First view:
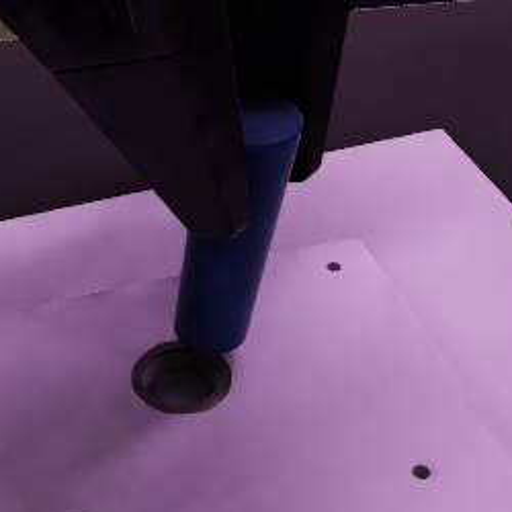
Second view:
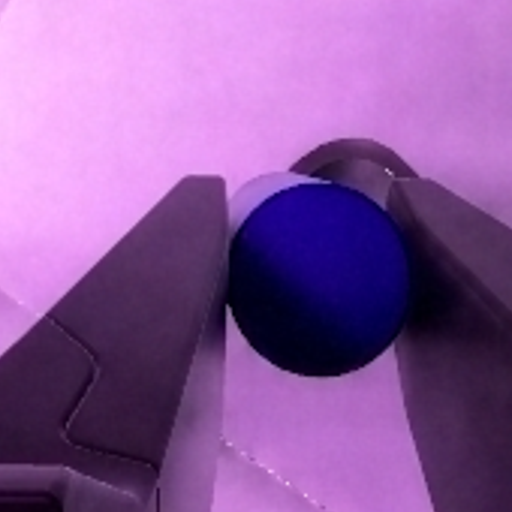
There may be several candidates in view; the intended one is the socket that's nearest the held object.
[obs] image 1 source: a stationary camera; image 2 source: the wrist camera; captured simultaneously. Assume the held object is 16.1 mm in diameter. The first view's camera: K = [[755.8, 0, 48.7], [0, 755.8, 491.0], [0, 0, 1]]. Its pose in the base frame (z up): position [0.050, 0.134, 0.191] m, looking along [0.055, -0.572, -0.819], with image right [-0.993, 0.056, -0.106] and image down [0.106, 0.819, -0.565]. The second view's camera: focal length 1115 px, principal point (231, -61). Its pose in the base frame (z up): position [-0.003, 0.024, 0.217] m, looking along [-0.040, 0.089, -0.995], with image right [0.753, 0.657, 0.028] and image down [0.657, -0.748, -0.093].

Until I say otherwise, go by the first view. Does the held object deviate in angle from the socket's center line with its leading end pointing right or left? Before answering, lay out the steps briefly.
Leading end at (210, 328)
30 mm back along its center line: (233, 215)
If it were straight, that would be at (221, 208)
The difference has a component of 12.7 px right
At about 5.51 px/mm, that's 12.7 / 5.51 = 2.3 mm
Its tail end leans asin(2.3 / 30) = 4° that way, so its leading end points left
=> left

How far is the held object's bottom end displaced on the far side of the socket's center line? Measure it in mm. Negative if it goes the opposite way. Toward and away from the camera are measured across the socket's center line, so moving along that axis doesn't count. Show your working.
Leading end at (210, 328), socket at (180, 376)
Gap along the axis ≈ 6.6 mm
Pushed straight in, it lands at (208, 349)
Its miss has a component of 27.4 px to the far side
Scale that way ≈ 3.27 px/mm
Offset = 27.4 / 3.27 = 8.4 mm
=> 8.4

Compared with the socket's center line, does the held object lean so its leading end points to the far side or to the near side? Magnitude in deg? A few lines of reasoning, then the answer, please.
If it were straight, the held object would be seen about 47° from end-on
It's seen about 44° from end-on
Its tail end leans 47 - 44 = 3° to the near side, so its leading end points to the far side
=> far side, 3 deg
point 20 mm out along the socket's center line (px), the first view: (184, 306)
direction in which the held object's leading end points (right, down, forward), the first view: [0.04, 0.51, 0.86]
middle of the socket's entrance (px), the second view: (352, 223)
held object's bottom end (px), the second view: (280, 235)
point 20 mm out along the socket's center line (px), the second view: (375, 250)
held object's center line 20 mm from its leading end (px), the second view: (293, 249)
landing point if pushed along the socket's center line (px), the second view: (277, 227)
